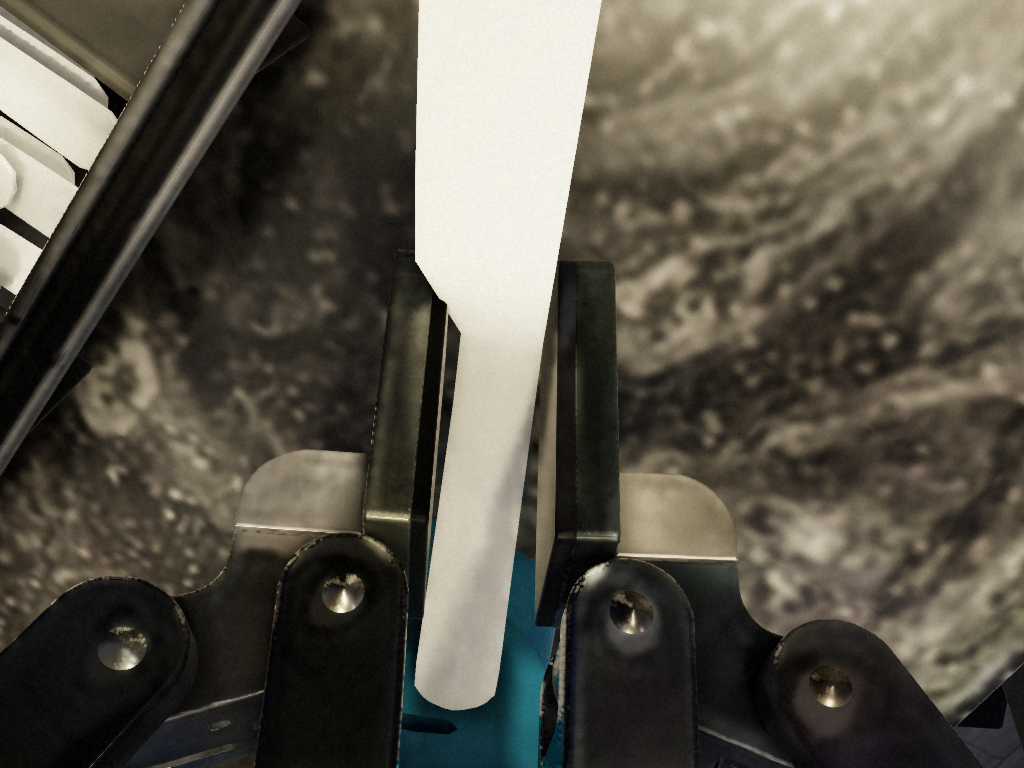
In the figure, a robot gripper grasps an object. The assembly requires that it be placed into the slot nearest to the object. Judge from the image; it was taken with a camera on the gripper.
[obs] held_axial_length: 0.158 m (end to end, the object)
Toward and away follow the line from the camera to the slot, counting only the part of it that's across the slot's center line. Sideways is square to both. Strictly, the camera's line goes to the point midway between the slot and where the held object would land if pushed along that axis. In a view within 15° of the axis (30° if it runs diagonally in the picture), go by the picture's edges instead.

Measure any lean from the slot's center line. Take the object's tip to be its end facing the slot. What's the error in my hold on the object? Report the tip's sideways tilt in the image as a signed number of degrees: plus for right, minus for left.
12°

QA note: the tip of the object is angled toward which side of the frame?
Right

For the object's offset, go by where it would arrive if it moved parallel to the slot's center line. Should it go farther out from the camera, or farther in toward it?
Farther in toward the camera, 5.1 mm.

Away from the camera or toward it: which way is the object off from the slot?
away

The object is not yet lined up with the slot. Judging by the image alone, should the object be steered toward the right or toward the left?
Toward the left

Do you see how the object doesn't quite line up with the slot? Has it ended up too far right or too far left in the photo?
It's ended up too far right.

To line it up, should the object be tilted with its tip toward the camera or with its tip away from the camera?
Tilt it 11° with its tip away from the camera.
